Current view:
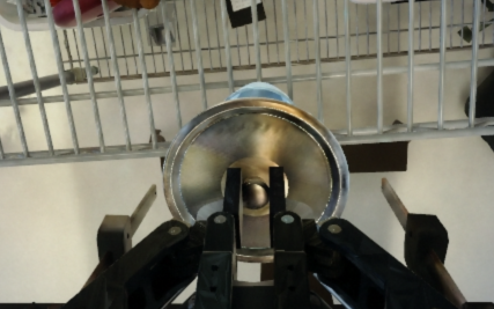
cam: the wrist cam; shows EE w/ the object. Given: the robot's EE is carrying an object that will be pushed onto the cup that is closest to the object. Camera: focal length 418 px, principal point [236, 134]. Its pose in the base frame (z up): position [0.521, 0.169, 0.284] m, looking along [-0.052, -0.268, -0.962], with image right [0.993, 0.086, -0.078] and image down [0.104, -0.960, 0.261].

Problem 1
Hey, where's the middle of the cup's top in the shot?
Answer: [257, 132]

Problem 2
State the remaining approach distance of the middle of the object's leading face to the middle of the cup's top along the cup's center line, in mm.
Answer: Hard to tell when looking along the axis: about 0 to 14 mm. A side view would settle it.

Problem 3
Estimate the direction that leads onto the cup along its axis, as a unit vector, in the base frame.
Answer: [0.00, 0.00, -1.00]

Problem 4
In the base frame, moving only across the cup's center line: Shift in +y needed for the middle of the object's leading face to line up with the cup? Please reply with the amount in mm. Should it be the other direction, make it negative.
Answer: +27

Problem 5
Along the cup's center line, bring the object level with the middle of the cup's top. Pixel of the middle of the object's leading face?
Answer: [255, 178]

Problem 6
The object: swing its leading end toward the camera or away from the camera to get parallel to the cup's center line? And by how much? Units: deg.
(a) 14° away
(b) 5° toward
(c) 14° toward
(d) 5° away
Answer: d

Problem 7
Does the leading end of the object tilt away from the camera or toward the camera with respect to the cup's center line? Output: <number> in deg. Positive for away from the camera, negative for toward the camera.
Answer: -5

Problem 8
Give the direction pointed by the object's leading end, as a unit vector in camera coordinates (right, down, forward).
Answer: [0.06, -0.35, 0.93]

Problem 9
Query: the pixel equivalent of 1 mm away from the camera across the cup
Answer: 1.8

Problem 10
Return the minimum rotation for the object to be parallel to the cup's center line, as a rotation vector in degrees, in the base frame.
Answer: [-5, -1, 0]

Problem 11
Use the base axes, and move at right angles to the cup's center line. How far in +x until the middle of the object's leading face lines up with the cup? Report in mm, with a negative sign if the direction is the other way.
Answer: -1

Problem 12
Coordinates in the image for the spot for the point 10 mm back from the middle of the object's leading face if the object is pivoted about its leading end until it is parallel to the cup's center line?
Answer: [254, 190]

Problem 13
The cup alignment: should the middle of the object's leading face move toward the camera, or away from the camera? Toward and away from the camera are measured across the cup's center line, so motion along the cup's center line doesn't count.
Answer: Toward

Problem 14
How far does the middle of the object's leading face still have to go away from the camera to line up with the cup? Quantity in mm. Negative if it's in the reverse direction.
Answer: -27

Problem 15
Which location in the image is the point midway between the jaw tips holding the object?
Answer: [255, 183]

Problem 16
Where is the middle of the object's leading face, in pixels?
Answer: [254, 183]

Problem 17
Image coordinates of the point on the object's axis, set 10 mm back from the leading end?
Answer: [254, 192]
